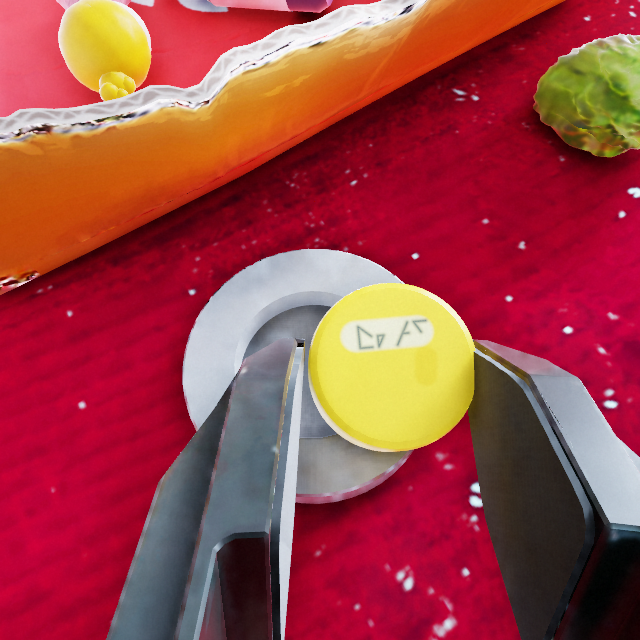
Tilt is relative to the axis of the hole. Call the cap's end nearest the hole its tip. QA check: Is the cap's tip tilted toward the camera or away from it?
The tip is tilted 10° away from the camera.
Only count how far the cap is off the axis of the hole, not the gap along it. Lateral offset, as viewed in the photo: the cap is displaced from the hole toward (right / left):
Right
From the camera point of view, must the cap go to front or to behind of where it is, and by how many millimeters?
To behind, 3 mm
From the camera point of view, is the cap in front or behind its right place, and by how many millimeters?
In front, 3 mm
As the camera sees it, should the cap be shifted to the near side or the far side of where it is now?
the far side
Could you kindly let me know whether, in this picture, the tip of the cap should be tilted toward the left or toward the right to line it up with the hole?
The tip should be tilted toward the right.
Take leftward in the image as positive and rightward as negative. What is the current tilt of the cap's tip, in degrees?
3°
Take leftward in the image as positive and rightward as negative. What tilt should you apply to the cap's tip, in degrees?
-3°
